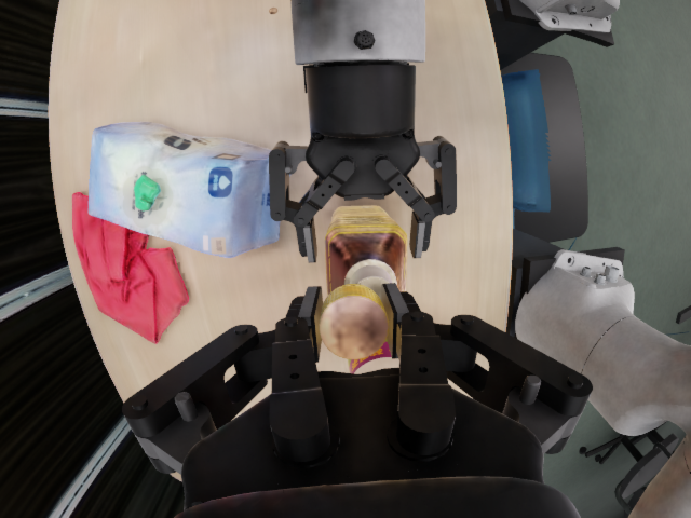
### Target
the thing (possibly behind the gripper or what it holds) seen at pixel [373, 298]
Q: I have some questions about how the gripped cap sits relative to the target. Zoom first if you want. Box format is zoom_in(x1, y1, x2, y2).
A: zoom_in(270, 240, 430, 400)
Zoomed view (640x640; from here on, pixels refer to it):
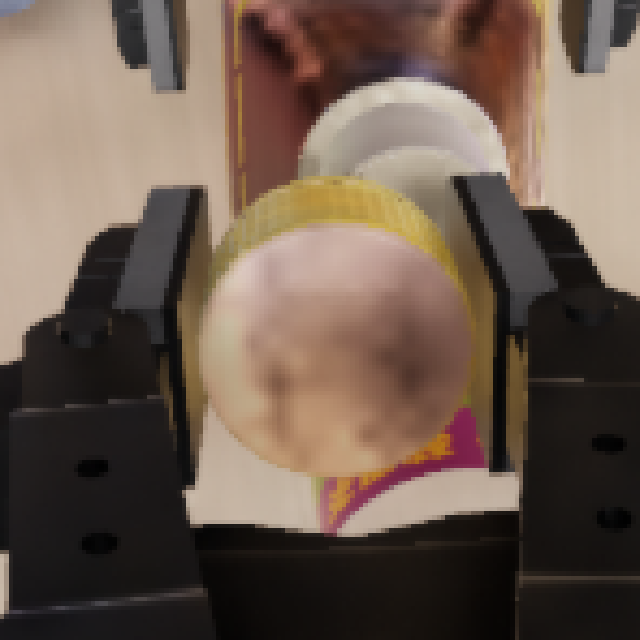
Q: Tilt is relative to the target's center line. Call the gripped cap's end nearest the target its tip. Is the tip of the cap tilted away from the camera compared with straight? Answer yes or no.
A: yes
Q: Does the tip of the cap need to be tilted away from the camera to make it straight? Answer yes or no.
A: no
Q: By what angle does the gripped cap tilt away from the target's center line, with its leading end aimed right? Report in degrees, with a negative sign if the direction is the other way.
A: -2
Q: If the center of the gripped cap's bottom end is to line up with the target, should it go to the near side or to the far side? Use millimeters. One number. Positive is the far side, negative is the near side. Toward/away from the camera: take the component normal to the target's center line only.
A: -2.6
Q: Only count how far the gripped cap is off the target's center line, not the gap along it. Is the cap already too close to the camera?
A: No
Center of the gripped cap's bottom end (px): (332,297)
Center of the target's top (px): (414,236)
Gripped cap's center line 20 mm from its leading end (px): (336,348)
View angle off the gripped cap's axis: 17 degrees
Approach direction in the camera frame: [0.00, -0.27, 0.96]
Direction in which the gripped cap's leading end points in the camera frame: [0.00, -0.12, 0.99]
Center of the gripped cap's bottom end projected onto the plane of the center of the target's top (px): (330,264)
